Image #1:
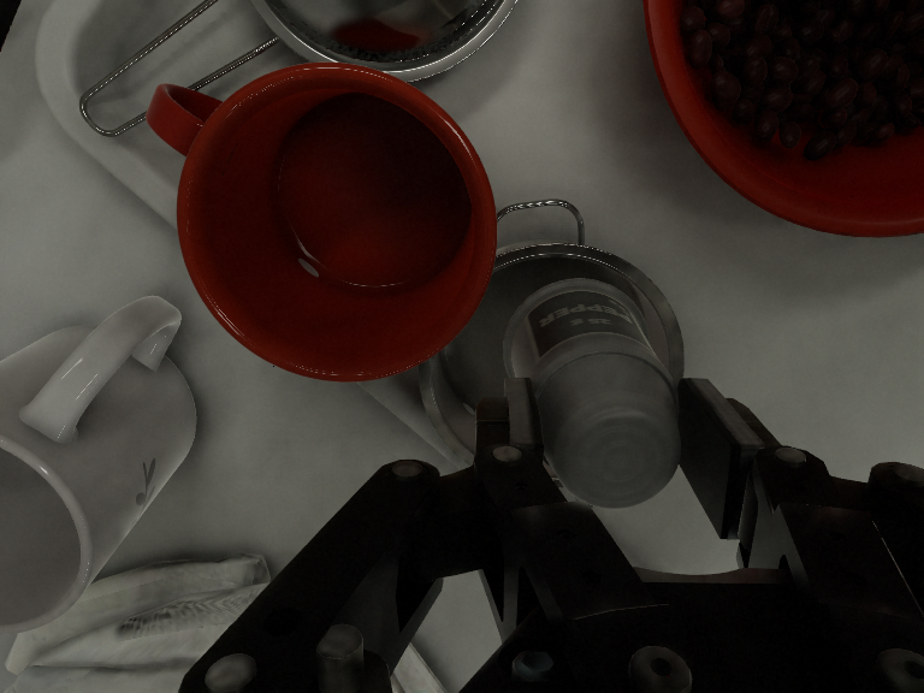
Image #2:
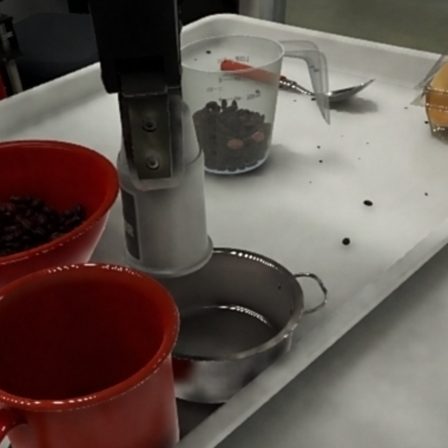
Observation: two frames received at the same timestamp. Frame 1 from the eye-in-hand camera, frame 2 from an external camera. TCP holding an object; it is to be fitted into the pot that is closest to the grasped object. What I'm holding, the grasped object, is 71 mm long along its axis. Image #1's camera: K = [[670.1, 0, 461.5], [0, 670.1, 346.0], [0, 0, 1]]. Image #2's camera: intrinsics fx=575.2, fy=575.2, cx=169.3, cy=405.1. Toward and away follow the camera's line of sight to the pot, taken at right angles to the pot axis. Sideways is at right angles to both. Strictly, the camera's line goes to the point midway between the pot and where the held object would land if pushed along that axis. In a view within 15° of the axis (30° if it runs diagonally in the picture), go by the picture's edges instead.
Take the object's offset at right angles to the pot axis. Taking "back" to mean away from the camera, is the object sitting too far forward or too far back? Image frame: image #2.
too far back
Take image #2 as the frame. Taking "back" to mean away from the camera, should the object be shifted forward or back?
forward
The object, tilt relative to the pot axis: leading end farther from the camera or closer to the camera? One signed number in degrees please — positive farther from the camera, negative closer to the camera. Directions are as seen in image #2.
1
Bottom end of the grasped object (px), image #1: [574, 347]
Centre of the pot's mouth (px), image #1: [551, 374]
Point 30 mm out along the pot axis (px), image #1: [561, 409]
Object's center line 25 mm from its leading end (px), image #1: [587, 378]
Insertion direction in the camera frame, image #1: [0.01, -0.35, 0.94]
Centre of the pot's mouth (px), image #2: [210, 298]
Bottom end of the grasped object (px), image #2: [167, 251]
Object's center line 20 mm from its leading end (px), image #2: [164, 216]
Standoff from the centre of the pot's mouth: 28 mm
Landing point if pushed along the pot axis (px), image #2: [171, 296]
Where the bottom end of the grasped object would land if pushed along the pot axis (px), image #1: [563, 319]
